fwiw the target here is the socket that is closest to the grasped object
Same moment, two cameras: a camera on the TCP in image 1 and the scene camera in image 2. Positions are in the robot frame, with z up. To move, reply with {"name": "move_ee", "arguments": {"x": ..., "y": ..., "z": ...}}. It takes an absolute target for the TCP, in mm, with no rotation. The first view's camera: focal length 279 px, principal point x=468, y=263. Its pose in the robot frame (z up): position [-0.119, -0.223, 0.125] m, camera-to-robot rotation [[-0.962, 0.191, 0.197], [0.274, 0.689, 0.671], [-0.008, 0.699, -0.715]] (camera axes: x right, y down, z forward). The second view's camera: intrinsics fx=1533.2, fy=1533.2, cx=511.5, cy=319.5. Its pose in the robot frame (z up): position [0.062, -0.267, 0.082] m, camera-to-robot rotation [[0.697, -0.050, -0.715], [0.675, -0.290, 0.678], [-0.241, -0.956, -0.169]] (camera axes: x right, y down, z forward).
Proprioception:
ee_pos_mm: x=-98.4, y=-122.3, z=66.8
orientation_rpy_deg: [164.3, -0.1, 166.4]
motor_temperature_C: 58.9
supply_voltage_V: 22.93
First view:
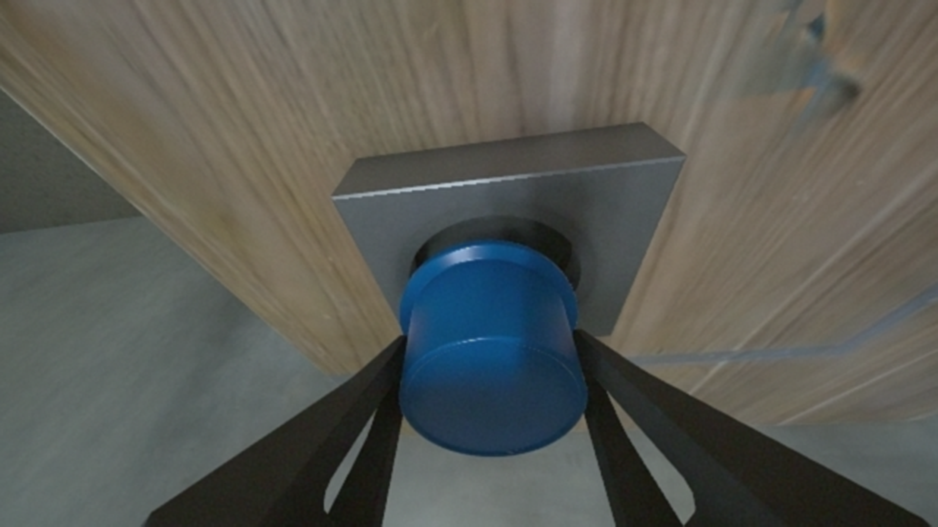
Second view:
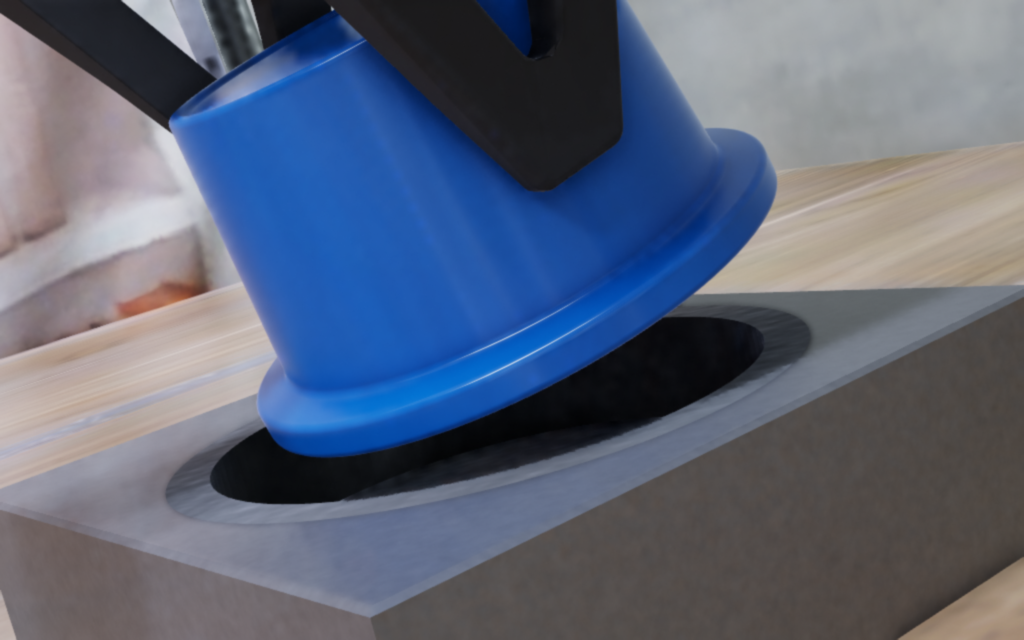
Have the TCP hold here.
{"name": "move_ee", "arguments": {"x": -98.4, "y": -122.3, "z": 66.8}}

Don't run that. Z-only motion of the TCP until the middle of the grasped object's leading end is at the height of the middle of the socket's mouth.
{"name": "move_ee", "arguments": {"x": -98.4, "y": -122.3, "z": 53.1}}
